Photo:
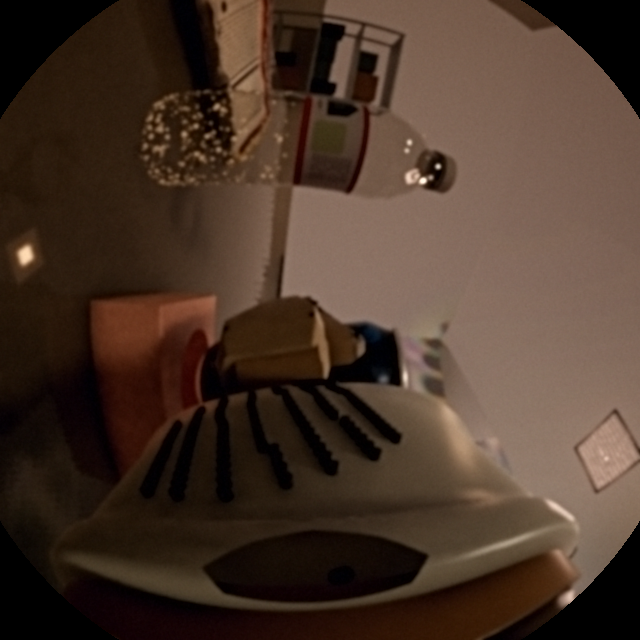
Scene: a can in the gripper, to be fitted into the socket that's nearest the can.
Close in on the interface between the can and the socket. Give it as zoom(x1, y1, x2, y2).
zoom(120, 180, 450, 510)
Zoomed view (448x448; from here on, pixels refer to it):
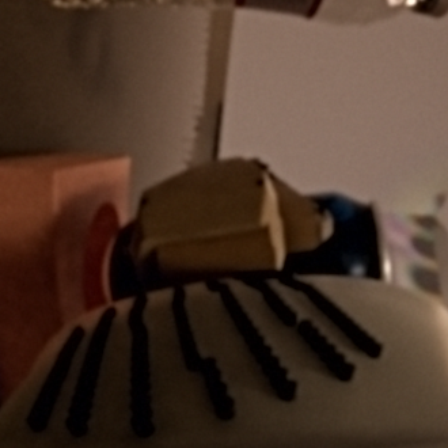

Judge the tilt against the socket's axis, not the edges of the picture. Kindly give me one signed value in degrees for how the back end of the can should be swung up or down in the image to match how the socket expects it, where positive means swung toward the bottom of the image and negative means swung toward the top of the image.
+5°

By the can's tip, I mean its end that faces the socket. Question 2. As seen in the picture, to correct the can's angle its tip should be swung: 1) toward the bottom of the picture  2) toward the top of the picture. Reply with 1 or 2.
2
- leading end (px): (135, 276)
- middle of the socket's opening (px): (105, 267)
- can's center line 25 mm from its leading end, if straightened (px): (182, 281)
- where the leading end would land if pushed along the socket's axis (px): (106, 273)
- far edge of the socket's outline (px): (121, 269)
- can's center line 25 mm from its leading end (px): (176, 276)
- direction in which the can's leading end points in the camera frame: [-0.97, 0.12, 0.23]
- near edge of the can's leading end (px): (101, 276)

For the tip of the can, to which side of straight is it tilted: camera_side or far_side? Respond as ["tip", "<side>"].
["tip", "far_side"]

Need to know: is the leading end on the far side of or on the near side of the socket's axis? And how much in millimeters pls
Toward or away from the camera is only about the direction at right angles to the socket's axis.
Hard to tell from this view: probably between 1.0 mm to the near side and 10.0 mm to the far side. I'd look again from closer, or from another side.
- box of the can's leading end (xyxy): [101, 225, 162, 328]
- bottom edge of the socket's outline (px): (102, 332)
